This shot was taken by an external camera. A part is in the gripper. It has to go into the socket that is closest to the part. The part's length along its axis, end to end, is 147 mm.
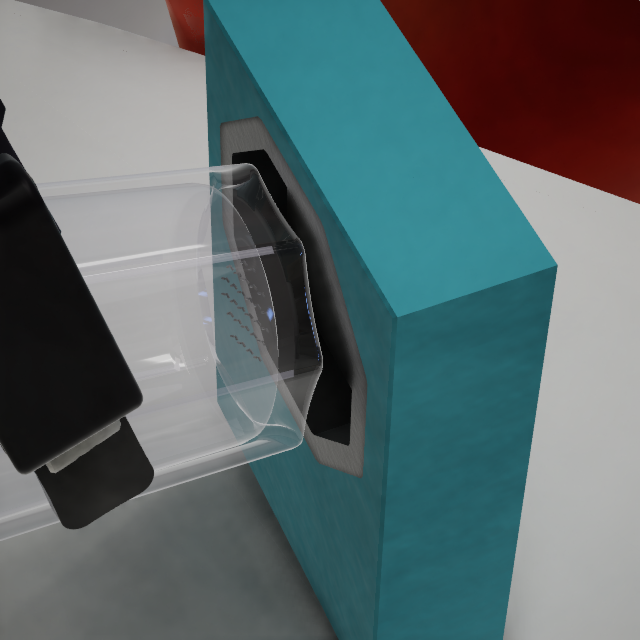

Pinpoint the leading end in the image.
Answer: (255, 305)
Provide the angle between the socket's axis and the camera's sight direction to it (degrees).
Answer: 75 degrees
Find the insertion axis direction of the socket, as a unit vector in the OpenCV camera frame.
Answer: [0.92, -0.30, 0.27]
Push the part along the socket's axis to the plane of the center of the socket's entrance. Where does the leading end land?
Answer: (287, 295)
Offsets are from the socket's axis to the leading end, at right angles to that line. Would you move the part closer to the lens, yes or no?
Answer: Yes
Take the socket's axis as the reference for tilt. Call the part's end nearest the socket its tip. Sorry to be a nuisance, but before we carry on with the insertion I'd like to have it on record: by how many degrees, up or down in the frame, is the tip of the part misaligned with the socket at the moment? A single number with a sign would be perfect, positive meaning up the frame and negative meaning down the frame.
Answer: -6°
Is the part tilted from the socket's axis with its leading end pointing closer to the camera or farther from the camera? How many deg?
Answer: Farther, 9 degrees
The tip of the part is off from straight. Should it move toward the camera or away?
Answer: toward
